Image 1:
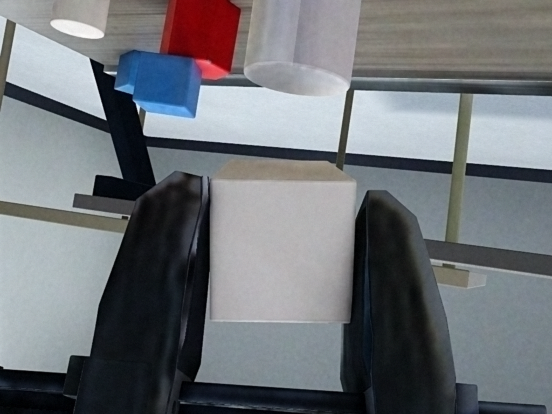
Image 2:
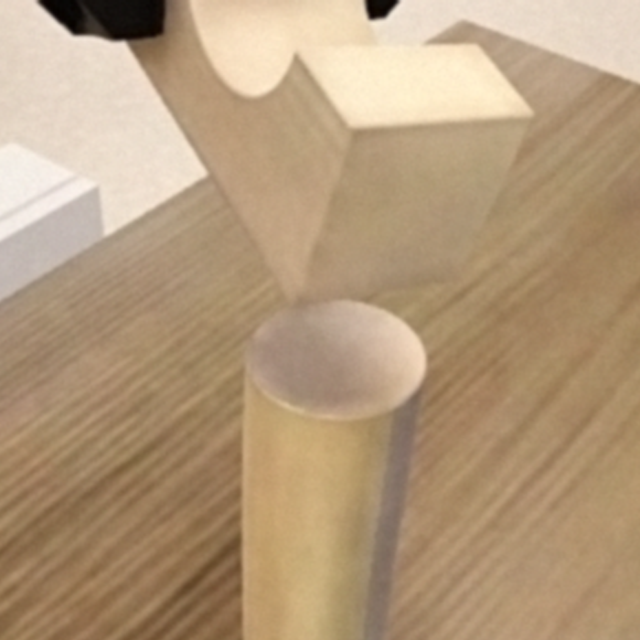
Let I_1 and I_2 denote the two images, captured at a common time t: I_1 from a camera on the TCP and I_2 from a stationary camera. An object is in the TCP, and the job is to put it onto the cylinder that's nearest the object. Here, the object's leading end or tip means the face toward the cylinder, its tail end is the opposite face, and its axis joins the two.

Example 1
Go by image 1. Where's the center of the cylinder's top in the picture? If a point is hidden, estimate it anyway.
[295, 83]
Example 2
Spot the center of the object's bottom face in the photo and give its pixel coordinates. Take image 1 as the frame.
[280, 167]
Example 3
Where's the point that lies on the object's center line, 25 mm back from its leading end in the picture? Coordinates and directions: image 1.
[279, 267]
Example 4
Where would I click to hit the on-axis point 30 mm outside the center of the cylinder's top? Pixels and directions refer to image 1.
[279, 189]
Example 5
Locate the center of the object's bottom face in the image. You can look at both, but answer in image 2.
[284, 151]
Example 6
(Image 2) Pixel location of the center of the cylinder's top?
[337, 352]
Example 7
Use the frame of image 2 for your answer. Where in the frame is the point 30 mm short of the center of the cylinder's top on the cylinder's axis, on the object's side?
[348, 186]
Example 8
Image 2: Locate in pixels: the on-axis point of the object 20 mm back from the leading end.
[317, 33]
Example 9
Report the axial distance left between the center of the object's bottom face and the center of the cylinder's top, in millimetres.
26.2 mm
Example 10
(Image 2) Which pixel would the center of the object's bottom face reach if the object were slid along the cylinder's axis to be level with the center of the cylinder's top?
[281, 293]
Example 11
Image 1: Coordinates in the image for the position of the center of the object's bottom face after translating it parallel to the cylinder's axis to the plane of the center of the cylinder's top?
[296, 63]
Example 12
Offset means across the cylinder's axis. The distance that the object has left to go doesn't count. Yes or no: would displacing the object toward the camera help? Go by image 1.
No
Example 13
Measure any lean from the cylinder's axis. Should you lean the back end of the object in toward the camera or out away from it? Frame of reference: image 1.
toward
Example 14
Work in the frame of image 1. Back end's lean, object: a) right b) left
a
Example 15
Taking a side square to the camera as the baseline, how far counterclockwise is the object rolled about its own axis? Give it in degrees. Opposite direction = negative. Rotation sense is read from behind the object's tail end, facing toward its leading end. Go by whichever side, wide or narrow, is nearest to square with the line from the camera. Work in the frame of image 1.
-1
